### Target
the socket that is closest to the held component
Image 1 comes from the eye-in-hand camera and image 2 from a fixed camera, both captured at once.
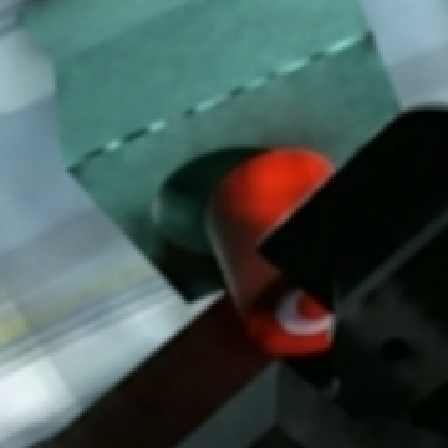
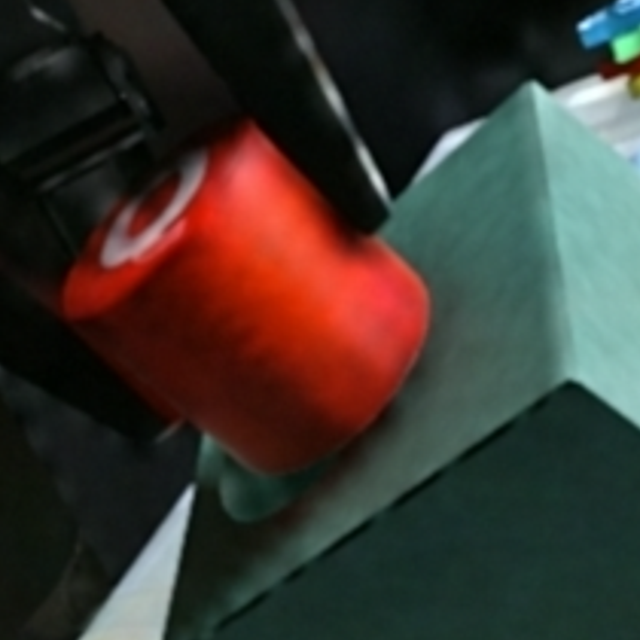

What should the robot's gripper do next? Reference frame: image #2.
Tilt the held component's tail end 6 degrees down in the image and 4 degrees away from the camera, pivoting on its leading end. Shift the held component 5 mm down in the image and 7 mm away from the camera. Then push it straight in.
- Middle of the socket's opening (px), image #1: (231, 203)
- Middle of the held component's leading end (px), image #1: (273, 204)
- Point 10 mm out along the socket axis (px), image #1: (239, 239)
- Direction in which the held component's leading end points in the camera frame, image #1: [-0.34, -0.72, 0.60]
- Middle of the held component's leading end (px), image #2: (330, 371)
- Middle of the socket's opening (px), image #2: (303, 400)
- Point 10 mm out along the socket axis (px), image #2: (239, 356)
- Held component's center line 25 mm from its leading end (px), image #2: (178, 232)
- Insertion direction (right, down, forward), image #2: [0.79, 0.57, 0.25]
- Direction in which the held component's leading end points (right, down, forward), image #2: [0.70, 0.65, 0.31]
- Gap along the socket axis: 2 mm
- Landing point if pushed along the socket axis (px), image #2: (345, 381)
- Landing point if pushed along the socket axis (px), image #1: (271, 196)
